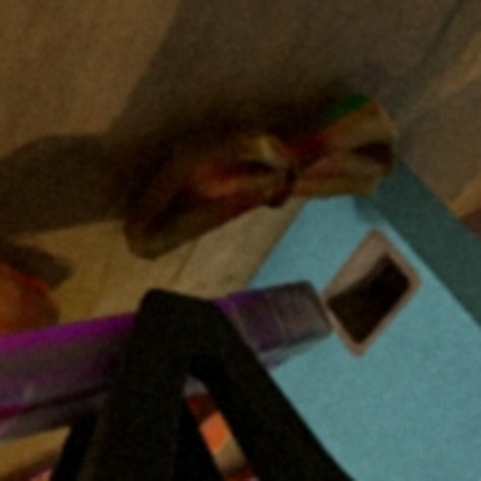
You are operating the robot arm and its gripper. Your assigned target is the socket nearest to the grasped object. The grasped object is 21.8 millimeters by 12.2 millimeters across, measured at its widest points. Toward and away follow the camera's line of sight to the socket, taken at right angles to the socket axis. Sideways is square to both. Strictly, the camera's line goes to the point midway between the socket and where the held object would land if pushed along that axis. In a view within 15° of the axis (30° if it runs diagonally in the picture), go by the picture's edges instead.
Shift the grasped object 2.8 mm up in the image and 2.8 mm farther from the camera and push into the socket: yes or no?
No. Tilt the grasped object's rear end 2 degrees down in the image, pivoting on its leading end. Twist it 13 degrees counterclockwise, as seen from its rear end. Then make that move, and push it straight in.

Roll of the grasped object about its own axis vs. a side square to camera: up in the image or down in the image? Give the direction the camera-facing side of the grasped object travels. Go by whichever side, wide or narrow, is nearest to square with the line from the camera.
Up

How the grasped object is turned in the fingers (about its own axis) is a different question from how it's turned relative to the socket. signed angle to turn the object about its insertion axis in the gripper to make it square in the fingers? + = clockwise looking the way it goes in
-11°

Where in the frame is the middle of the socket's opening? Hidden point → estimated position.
[365, 293]

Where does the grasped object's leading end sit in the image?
[295, 325]

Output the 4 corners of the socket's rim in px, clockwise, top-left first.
[373, 236], [413, 283], [358, 348], [322, 301]

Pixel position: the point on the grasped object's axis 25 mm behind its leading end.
[205, 345]

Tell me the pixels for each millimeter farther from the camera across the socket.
3.4

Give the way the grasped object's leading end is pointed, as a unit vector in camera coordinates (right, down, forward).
[0.78, 0.06, 0.62]

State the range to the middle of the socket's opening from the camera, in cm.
20.6 cm

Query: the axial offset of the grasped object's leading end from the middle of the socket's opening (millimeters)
29.7

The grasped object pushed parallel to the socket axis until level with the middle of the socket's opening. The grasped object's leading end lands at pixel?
[378, 302]

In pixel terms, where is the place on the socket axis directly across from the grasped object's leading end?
[282, 314]
